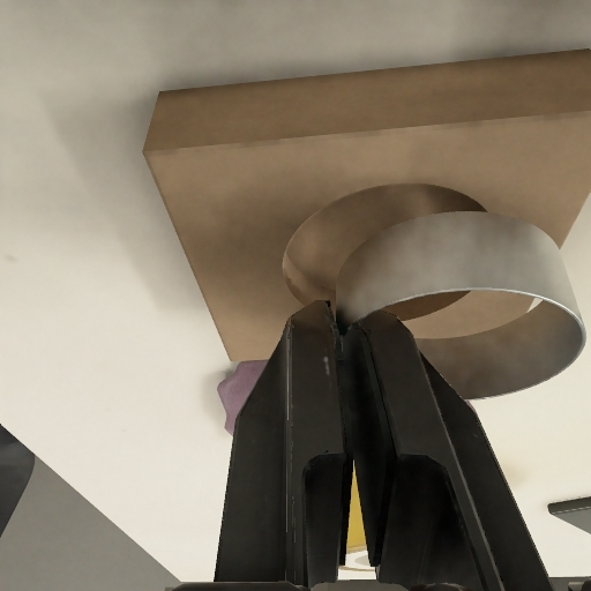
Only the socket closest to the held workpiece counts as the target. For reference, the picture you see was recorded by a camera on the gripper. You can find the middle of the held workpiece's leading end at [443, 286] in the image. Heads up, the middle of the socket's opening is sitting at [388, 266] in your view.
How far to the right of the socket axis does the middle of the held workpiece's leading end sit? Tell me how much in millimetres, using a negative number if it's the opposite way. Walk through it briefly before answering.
Leading end at [443, 286], socket at [388, 266]
Gap along the axis ≈ 8.9 mm
Pushed straight in, it lands at [435, 256]
Its miss has a component of 48.5 px to the right
Scale that way ≈ 4.38 px/mm
Offset = 48.5 / 4.38 = 11.1 mm
Answer: 11.1
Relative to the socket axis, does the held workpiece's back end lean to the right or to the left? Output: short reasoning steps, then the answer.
Leading end at [443, 286]
10 mm back along its center line: [448, 325]
If it were straight, that would be at [453, 324]
The difference has a component of 4.5 px to the left
At about 4.99 px/mm, that's 4.5 / 4.99 = 0.9 mm
Its back end leans asin(0.9 / 10) = 5° that way, so its leading end points to the right
Answer: Left
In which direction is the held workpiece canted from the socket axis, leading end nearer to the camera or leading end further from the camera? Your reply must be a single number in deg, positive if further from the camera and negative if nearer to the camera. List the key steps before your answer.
Leading end at [443, 286]
10 mm back along its center line: [448, 325]
If it were straight, that would be at [453, 324]
The difference has a component of 0.2 px further from the camera
At about 2.48 px/mm, that's 0.2 / 2.48 = 0.1 mm
Its back end leans asin(0.1 / 10) = 1° that way, so its leading end points nearer to the camera
Answer: -1
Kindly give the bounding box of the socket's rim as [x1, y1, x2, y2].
[283, 183, 498, 323]
